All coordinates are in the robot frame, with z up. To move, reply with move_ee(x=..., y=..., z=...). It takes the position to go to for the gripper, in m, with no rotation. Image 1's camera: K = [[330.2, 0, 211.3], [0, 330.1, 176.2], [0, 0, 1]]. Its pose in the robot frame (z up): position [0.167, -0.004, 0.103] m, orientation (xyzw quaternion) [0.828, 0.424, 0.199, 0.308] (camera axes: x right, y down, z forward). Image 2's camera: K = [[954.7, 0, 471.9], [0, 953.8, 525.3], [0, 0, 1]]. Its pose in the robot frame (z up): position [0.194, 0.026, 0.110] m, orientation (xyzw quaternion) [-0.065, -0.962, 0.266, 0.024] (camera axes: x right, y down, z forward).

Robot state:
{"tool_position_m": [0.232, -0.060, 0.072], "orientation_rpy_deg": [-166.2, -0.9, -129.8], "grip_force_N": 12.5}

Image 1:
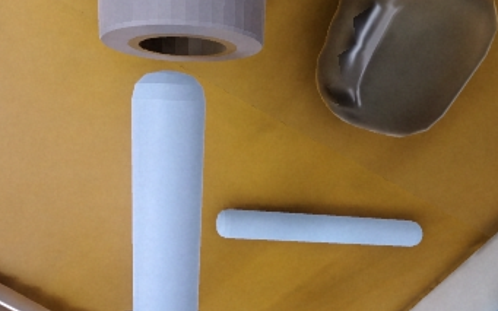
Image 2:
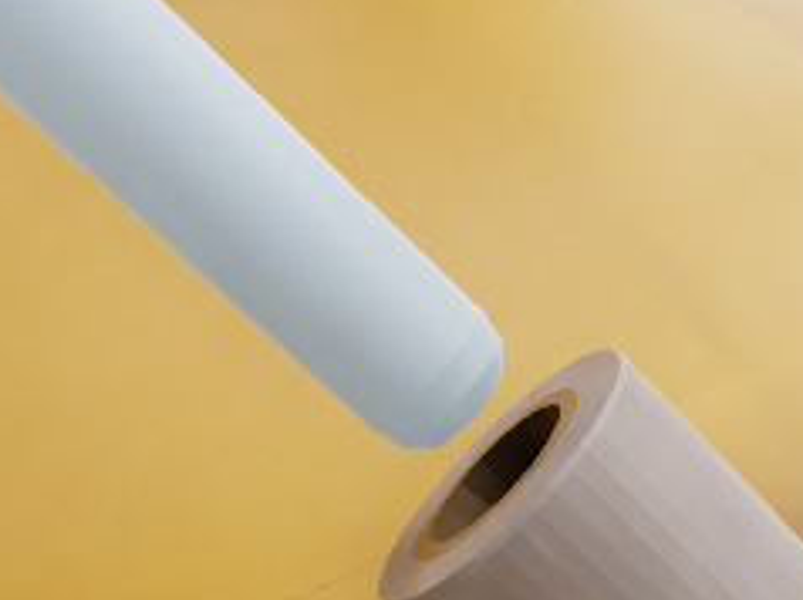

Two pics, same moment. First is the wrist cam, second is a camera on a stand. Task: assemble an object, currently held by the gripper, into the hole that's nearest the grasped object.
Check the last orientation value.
[-166.2, -0.9, -129.8]
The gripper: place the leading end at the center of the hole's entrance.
move_ee(x=0.231, y=-0.056, z=0.069)
